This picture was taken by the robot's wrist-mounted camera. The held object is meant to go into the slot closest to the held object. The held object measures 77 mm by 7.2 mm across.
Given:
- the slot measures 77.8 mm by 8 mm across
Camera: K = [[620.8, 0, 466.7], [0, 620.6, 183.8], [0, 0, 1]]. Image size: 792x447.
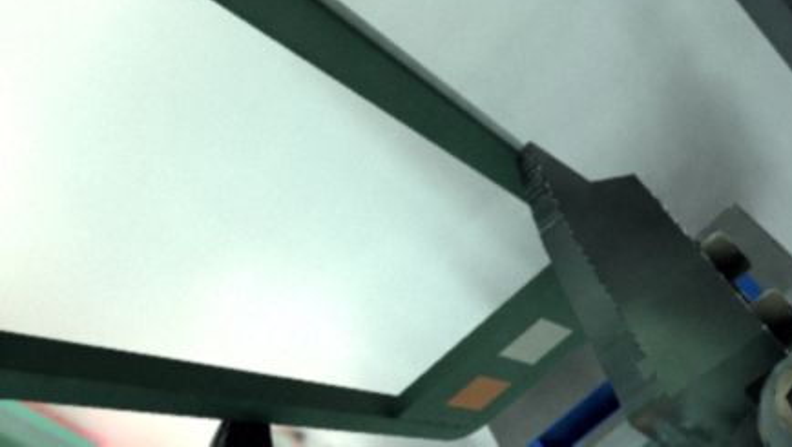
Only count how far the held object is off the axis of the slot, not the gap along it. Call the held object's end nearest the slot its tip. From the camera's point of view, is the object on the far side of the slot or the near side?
The far side
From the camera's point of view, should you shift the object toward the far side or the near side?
The near side
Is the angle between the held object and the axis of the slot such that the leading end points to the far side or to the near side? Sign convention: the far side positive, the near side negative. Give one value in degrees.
-5
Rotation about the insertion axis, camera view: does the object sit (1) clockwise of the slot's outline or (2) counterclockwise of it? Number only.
1
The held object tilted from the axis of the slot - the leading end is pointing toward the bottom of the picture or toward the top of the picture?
down
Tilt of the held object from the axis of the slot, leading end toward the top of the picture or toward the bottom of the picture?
down
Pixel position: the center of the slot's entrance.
[637, 374]
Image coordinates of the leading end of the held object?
[557, 351]
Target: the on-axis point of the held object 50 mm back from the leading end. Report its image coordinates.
[444, 313]
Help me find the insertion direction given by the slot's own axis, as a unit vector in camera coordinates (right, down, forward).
[0.53, 0.32, 0.78]
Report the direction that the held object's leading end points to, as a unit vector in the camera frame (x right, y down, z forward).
[0.59, 0.36, 0.73]
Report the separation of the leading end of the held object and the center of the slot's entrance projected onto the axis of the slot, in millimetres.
35.5 mm
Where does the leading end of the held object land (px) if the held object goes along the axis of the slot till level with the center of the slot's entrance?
[604, 363]
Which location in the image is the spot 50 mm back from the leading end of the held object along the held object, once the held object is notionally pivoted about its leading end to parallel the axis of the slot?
[457, 325]
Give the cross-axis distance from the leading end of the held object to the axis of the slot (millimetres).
10.9 mm
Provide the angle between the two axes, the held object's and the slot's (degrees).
5 deg
